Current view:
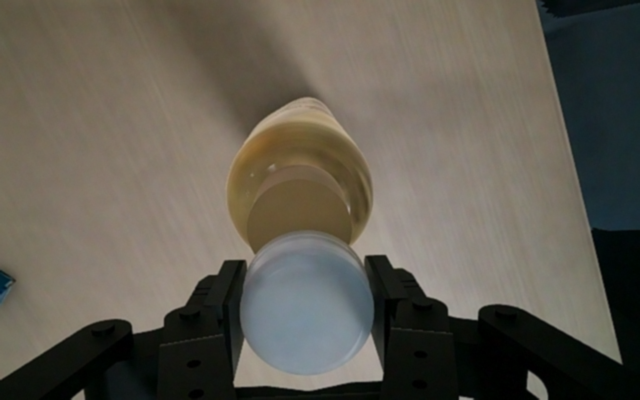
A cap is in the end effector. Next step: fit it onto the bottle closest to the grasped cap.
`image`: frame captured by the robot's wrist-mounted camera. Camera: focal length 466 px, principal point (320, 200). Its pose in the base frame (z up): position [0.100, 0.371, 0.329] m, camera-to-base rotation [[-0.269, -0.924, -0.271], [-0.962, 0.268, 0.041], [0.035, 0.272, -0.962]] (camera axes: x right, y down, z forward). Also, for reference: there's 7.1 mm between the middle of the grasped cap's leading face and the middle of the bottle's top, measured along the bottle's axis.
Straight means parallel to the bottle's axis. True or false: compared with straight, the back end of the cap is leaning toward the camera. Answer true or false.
true
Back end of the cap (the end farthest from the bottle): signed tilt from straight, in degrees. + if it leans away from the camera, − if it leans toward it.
-5°
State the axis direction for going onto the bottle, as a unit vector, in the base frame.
[0.00, 0.00, -1.00]
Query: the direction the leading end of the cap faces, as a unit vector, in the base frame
[-0.07, 0.03, -1.00]
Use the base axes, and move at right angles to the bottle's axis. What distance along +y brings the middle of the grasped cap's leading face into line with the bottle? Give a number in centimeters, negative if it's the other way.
-0.30
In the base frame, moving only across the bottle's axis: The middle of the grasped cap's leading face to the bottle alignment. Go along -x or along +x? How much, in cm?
+x, 1.83 cm
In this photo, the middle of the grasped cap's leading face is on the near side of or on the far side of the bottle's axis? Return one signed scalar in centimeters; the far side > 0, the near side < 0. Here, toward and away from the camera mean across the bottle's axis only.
1.84
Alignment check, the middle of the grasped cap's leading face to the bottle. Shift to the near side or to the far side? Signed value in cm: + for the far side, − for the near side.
-1.84
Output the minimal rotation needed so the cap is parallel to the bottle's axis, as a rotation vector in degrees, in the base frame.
[-2, -4, 0]
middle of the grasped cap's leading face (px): (306, 289)
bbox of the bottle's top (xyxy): [246, 179, 351, 278]
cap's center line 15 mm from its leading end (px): (307, 308)
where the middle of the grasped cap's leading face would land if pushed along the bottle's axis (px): (306, 280)
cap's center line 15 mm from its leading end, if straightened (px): (306, 312)
